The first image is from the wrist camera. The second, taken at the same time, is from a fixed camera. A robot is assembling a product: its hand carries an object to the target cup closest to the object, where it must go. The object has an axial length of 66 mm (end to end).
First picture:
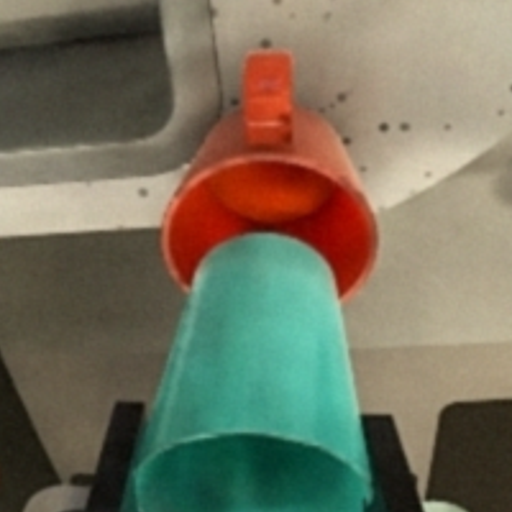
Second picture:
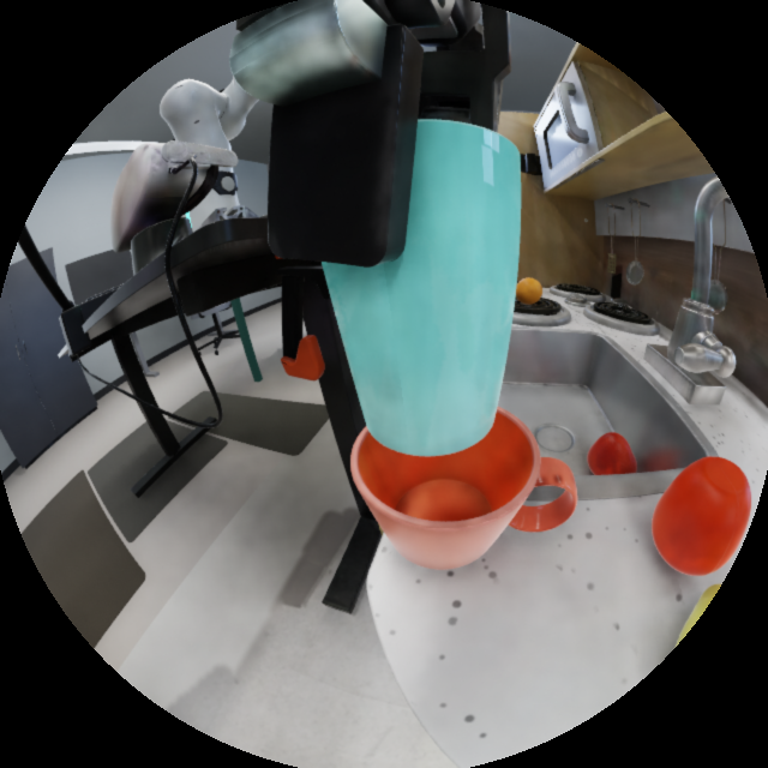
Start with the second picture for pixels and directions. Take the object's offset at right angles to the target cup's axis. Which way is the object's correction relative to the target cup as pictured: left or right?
Right
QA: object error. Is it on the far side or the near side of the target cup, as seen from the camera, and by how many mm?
Far side, 2 mm
